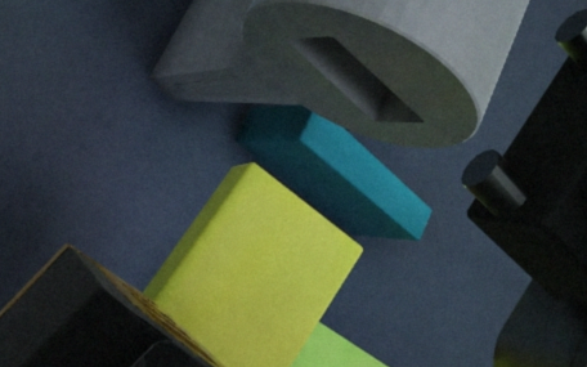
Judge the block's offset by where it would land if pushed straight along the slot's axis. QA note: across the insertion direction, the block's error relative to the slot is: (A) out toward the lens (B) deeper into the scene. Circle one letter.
A
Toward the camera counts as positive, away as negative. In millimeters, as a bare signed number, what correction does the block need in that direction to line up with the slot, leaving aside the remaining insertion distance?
-2.0
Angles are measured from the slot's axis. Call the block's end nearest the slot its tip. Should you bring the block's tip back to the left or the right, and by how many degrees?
The left, 9°
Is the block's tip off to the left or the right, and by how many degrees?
The right, 9°
